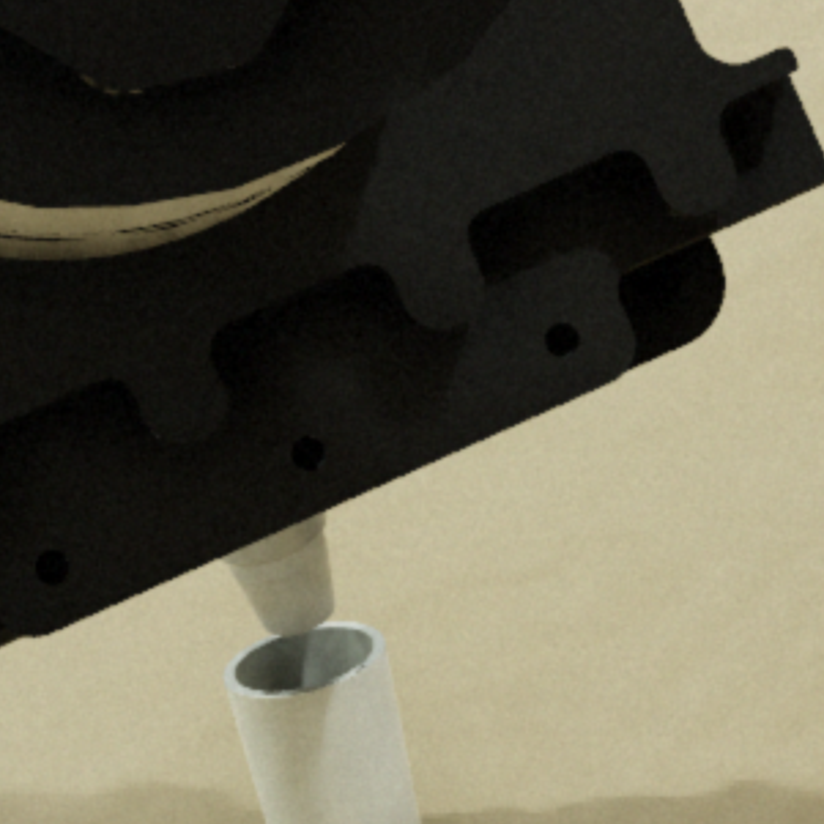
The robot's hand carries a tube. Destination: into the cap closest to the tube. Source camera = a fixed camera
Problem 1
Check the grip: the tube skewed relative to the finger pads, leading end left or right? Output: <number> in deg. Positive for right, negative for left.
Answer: -3
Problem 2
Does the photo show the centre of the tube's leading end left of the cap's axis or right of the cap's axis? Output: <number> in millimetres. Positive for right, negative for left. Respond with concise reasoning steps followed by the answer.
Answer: Leading end at (301, 621), cap at (303, 658)
Gap along the axis ≈ 3.0 mm
Pushed straight in, it lands at (308, 651)
Its miss has a component of 6.4 px right
Scale that way ≈ 11.03 px/mm
Offset = 6.4 / 11.03 = 0.6 mm
Answer: 0.6
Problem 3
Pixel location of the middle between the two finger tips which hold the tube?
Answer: (229, 419)
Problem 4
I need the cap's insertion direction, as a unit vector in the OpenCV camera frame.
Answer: [0.20, 0.93, 0.31]
